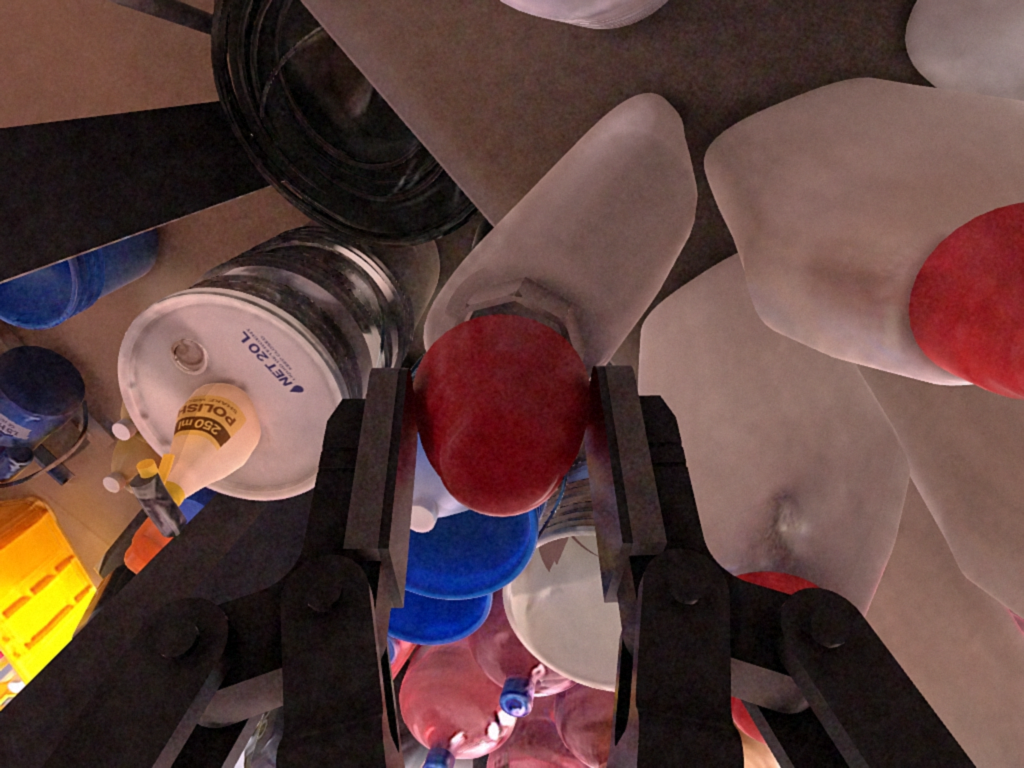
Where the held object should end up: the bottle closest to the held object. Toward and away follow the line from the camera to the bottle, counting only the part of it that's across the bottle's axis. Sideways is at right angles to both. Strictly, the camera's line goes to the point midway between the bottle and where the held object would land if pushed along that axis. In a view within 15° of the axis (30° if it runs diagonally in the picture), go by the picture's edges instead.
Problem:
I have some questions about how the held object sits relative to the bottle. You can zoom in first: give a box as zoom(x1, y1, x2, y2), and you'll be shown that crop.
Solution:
zoom(340, 250, 640, 550)
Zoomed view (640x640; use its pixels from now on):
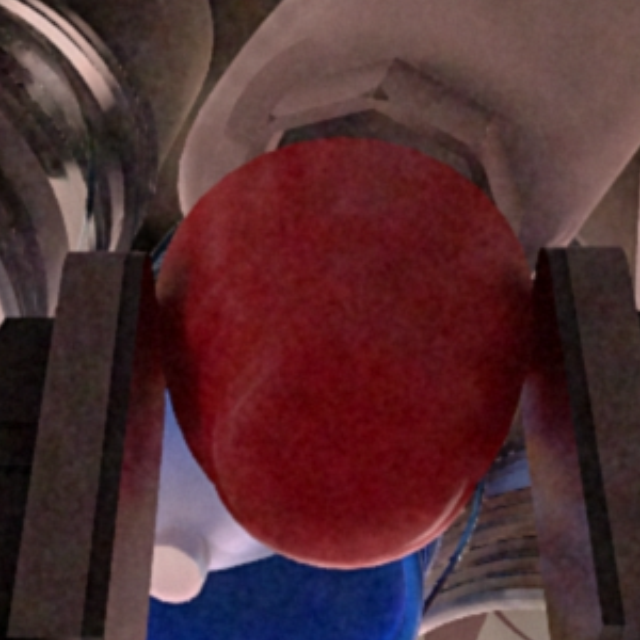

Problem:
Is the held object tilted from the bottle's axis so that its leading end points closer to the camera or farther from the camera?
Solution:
Farther

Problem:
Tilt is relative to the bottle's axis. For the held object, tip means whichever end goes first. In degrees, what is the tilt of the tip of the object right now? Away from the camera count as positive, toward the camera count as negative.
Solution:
+9°

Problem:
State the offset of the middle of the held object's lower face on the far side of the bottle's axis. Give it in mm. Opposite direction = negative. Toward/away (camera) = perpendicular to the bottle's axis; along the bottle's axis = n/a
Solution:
4.4

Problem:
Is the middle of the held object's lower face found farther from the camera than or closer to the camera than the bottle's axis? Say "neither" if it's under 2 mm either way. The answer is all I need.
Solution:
Farther

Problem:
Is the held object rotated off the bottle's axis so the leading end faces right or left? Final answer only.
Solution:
Left

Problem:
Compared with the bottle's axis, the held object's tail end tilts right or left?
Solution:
Right
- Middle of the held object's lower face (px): [345, 318]
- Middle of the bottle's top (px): [361, 234]
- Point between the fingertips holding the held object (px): [345, 365]
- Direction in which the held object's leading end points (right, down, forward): [-0.01, -0.36, 0.93]
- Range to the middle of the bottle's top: 14.3 cm
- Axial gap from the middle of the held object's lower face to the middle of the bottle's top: 8.2 mm
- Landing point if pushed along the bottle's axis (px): [362, 280]
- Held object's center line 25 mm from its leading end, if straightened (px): [278, 463]
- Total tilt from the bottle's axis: 13 deg
